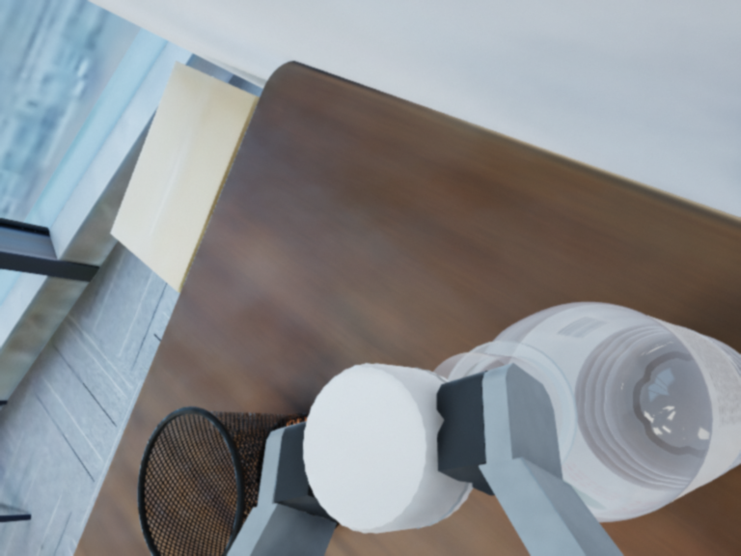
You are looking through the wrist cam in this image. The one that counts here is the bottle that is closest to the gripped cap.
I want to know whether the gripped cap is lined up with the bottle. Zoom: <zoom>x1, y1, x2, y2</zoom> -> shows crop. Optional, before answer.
<zoom>350, 226, 680, 556</zoom>
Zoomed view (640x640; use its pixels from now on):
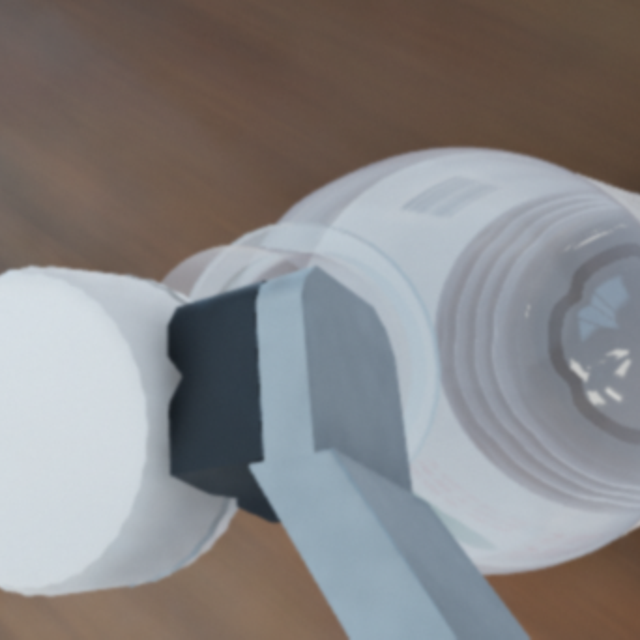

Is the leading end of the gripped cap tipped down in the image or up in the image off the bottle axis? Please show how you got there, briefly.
Leading end at (125, 425)
10 mm back along its center line: (69, 425)
If it were straight, that would be at (69, 431)
The difference has a component of 6.1 px up in the image
At about 10.36 px/mm, that's 6.1 / 10.36 = 0.6 mm
Its tail end leans asin(0.6 / 10) = 3° that way, so its leading end points down in the image
=> down

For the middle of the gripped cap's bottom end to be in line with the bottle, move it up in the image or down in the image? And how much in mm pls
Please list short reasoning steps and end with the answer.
Leading end at (125, 425), bottle at (294, 363)
Gap along the axis ≈ 22.8 mm
Pushed straight on, it lands at (230, 413)
Its miss has a component of 45.2 px down in the image
Scale that way ≈ 8.67 px/mm
Offset = 45.2 / 8.67 = 5.2 mm
=> 5.2 mm up

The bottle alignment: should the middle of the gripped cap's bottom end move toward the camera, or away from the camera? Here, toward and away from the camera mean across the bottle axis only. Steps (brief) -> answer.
Leading end at (125, 425), bottle at (294, 363)
Gap along the axis ≈ 22.8 mm
Pushed straight on, it lands at (230, 413)
Its miss has a component of 69.7 px away from the camera
Scale that way ≈ 7.53 px/mm
Offset = 69.7 / 7.53 = 9.3 mm
=> toward

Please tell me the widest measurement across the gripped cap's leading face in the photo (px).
304

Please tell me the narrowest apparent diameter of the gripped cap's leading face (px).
244

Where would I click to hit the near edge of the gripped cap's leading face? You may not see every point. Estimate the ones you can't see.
(255, 416)

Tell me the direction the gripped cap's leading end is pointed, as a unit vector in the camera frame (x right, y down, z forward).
[0.61, 0.20, 0.77]
